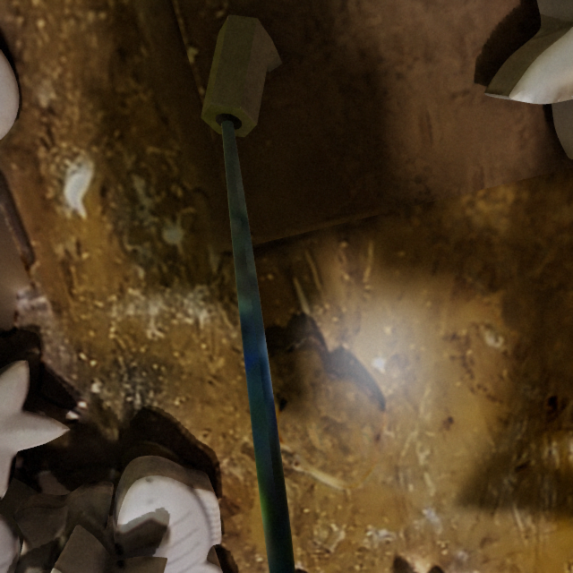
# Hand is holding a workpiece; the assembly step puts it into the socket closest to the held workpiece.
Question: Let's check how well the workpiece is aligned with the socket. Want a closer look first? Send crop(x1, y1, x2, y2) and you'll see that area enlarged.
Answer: crop(140, 80, 280, 220)
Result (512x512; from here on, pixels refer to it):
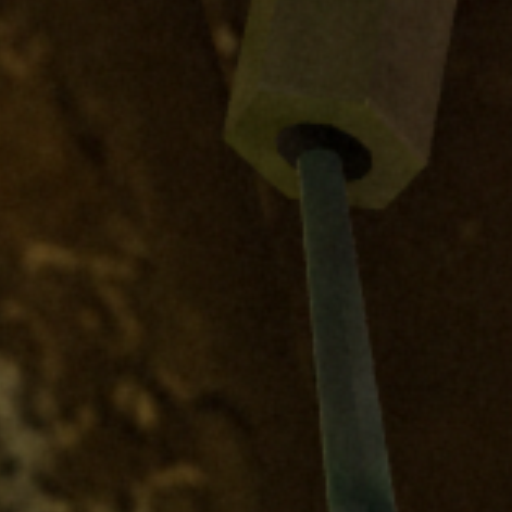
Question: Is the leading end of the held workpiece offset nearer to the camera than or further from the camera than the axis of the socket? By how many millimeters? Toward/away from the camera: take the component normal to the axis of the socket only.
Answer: Nearer, 2.1 mm
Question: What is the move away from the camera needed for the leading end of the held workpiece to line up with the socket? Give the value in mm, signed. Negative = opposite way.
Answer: 2.1
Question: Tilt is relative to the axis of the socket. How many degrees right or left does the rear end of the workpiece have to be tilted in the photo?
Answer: 16° left.
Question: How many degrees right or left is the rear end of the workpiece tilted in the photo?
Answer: 16° right.
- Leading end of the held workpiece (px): (319, 160)
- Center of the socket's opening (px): (324, 153)
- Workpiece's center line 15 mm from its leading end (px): (340, 332)
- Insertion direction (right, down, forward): [0.14, -0.97, 0.21]
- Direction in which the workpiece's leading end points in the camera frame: [-0.14, -0.98, 0.16]
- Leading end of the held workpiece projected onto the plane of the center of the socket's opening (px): (323, 138)
